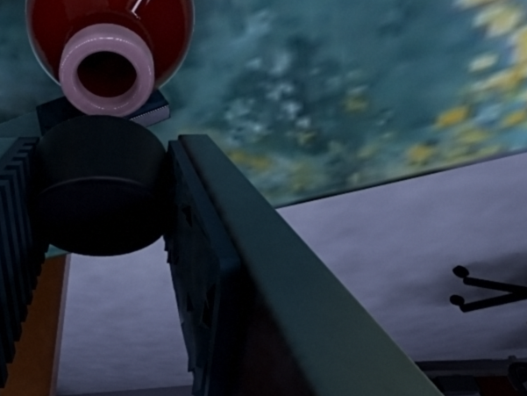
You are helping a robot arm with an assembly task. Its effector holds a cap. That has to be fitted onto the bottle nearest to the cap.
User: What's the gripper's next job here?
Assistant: Swing the cap's rear end 2° toward the viewer, pivoting on its leading end. Move the cap 4.1 mm toward the viewer. Then guide it straight on.
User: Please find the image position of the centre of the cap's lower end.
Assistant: (101, 164)
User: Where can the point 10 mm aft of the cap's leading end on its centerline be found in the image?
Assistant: (99, 205)
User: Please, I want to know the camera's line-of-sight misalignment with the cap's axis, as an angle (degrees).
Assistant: 48°
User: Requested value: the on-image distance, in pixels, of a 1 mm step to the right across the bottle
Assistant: 4.4
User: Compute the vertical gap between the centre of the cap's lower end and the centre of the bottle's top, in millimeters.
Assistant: 21.9 mm
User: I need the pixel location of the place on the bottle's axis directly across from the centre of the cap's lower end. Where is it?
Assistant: (101, 149)
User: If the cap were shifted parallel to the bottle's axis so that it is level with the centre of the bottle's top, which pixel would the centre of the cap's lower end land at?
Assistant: (105, 97)
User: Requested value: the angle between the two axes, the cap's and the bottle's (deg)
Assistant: 2°
